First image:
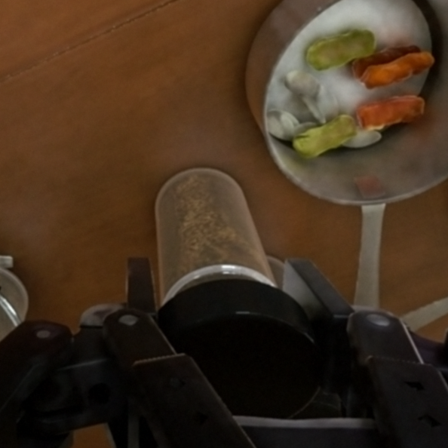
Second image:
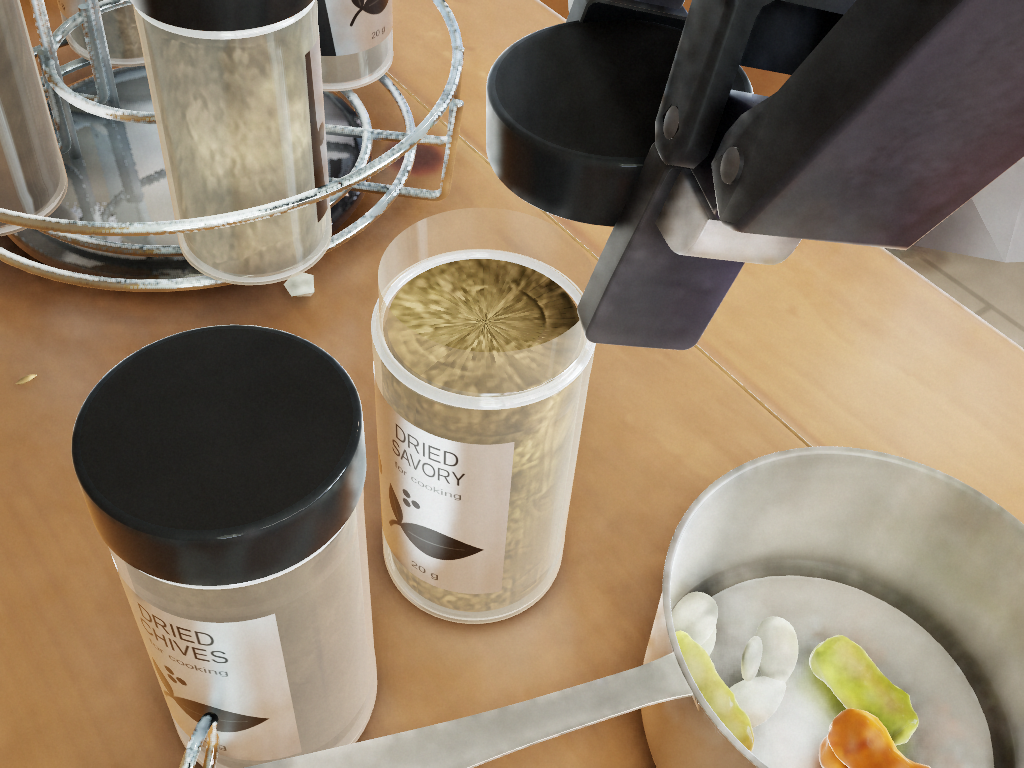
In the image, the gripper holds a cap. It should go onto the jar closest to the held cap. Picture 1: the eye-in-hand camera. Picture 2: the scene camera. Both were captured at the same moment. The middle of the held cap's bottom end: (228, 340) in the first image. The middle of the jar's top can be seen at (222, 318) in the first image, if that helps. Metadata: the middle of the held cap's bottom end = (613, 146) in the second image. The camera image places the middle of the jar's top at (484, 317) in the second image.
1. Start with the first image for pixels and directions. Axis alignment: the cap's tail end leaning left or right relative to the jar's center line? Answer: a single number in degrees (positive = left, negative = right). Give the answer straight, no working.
1
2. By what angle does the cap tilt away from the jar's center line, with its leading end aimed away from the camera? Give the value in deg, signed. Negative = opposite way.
-2
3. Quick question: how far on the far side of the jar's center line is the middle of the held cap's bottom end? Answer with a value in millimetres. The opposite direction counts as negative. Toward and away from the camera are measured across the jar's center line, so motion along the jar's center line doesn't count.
-23.2
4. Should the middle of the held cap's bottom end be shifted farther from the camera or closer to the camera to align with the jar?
Farther
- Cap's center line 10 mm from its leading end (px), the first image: (233, 370)
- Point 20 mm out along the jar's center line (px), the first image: (231, 362)
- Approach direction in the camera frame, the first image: [0.04, -0.43, 0.90]
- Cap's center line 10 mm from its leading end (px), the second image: (618, 97)
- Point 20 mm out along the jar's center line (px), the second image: (489, 235)
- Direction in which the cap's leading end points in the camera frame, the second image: [-0.01, 0.68, 0.73]
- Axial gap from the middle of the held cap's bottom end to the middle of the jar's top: 33.3 mm
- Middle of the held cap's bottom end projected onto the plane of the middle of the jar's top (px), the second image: (593, 288)
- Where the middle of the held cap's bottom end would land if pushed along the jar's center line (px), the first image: (212, 265)
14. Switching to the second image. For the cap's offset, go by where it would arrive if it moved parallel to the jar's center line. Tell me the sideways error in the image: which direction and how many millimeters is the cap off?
Right, 20.3 mm
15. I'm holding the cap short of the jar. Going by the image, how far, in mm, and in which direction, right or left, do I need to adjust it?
20.3 mm, left
